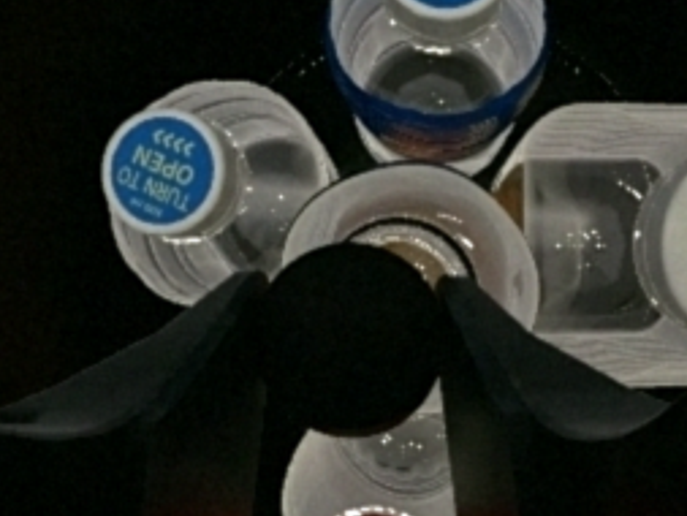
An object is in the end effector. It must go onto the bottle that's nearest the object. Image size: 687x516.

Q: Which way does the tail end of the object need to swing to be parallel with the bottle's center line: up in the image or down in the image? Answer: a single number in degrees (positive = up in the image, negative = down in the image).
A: -19

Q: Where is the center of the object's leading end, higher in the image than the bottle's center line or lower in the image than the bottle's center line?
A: lower

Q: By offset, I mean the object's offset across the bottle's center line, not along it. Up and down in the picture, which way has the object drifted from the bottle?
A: Down

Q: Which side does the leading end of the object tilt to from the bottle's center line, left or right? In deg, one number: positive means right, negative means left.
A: -4

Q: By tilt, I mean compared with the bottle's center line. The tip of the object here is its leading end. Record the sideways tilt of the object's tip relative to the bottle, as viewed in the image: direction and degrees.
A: Left, 4°
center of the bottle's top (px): [394, 301]
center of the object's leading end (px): [350, 347]
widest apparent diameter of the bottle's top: 139 px
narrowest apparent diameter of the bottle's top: 136 px
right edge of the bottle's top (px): [464, 301]
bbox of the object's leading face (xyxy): [259, 260, 442, 439]
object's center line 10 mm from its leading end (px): [348, 333]
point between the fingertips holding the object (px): [349, 263]
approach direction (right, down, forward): [0.06, 0.04, 1.00]
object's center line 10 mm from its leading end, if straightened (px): [343, 355]
